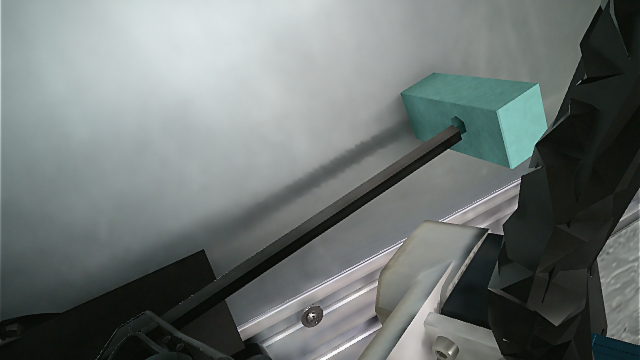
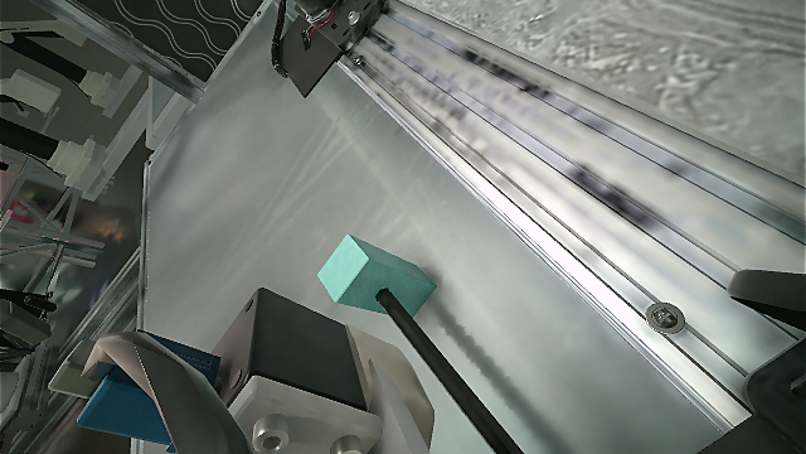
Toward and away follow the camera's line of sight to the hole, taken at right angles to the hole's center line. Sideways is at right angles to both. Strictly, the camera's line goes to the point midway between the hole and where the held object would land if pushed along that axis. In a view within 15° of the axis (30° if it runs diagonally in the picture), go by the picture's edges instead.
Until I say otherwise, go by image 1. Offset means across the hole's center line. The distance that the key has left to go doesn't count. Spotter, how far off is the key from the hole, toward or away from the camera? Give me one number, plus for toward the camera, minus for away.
+1.7 mm

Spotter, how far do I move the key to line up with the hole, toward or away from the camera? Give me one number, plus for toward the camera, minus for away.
-1.7 mm

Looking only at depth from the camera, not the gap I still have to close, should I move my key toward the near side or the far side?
Toward the far side.

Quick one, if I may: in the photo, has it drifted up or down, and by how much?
Down, 2.1 mm

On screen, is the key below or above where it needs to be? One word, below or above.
below
